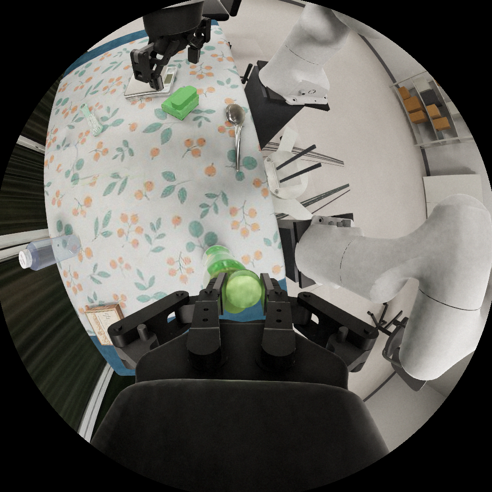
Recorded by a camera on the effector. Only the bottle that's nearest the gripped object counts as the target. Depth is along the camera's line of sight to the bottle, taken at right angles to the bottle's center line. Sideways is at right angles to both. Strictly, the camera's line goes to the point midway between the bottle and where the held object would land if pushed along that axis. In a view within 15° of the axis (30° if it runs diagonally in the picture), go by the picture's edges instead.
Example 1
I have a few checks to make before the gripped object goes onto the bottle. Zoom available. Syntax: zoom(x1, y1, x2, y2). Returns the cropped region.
zoom(180, 230, 310, 360)
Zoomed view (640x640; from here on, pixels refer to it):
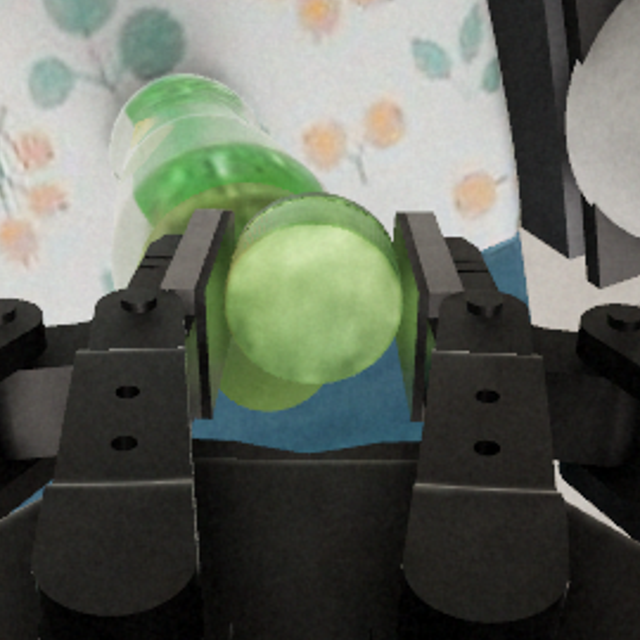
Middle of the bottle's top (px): [273, 357]
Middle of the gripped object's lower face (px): [314, 271]
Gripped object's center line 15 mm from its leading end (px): [313, 303]
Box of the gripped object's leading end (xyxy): [232, 192, 397, 344]
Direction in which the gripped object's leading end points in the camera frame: [0.01, -0.15, 0.99]
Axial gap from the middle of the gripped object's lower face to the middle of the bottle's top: 9.9 mm
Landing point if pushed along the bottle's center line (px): [302, 252]

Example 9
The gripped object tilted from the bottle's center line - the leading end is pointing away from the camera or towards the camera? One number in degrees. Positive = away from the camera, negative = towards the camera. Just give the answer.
+6

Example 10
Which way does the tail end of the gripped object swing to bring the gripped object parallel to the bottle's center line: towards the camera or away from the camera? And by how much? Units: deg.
Away, 6°

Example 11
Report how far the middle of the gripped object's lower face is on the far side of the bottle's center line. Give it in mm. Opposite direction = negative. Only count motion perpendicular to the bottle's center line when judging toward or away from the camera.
-17.7

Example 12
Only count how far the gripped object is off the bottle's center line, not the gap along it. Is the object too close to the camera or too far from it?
Too close
